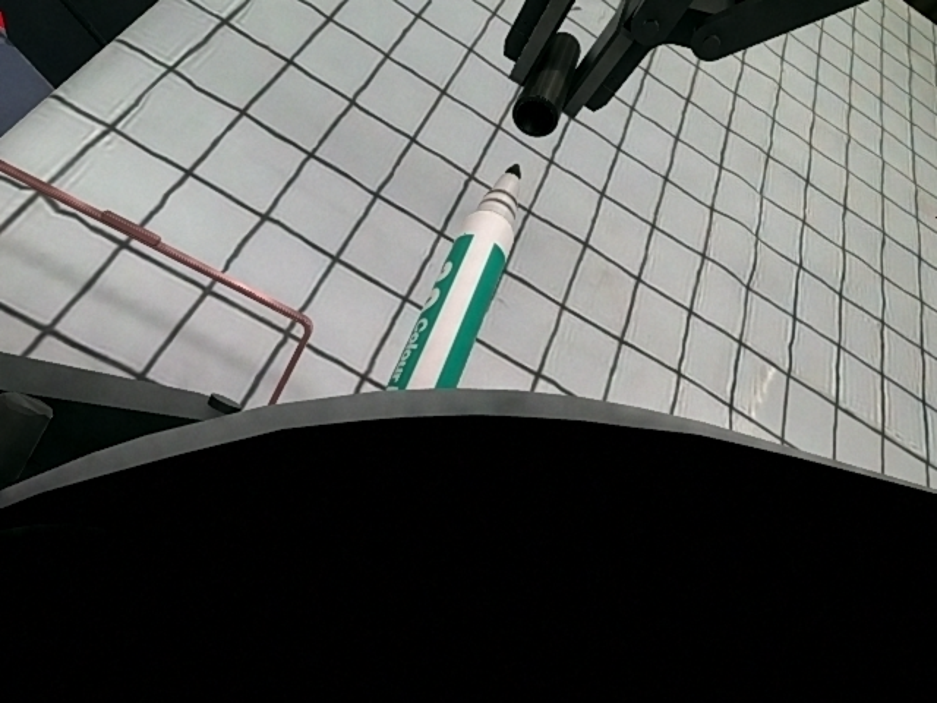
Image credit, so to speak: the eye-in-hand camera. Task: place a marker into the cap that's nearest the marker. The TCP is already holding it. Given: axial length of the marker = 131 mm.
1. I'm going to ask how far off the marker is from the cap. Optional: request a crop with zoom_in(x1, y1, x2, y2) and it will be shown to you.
zoom_in(430, 70, 630, 270)
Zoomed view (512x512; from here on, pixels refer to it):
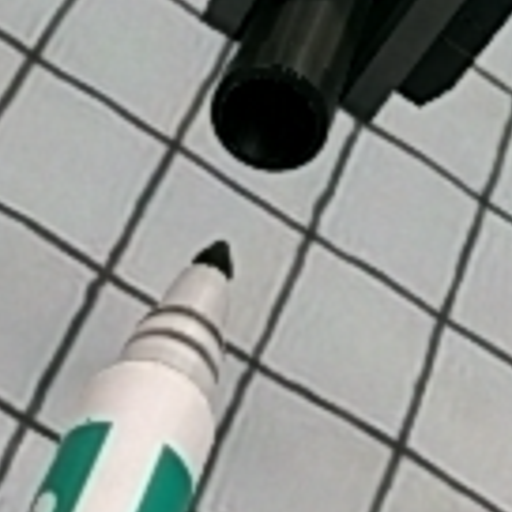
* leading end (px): (222, 244)
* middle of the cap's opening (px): (267, 122)
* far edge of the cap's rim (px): (252, 159)
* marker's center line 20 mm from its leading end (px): (177, 350)
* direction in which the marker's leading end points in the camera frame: [0.31, -0.79, 0.53]
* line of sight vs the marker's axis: 42°
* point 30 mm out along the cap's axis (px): (207, 267)
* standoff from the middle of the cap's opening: 21.7 mm
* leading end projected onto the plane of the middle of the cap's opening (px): (264, 141)
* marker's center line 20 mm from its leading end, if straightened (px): (179, 349)
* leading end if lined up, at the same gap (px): (225, 225)
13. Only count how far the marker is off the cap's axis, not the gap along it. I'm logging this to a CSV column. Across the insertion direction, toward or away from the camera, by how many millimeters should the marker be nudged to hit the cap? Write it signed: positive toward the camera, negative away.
3.0
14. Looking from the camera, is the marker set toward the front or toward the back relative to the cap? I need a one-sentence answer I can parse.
It is set toward the back.
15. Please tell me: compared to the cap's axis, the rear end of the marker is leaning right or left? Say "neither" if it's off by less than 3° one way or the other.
neither
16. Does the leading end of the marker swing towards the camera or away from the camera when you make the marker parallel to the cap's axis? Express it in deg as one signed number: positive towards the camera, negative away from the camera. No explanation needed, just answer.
-1
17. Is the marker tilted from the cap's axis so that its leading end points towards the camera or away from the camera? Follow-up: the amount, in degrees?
1° towards
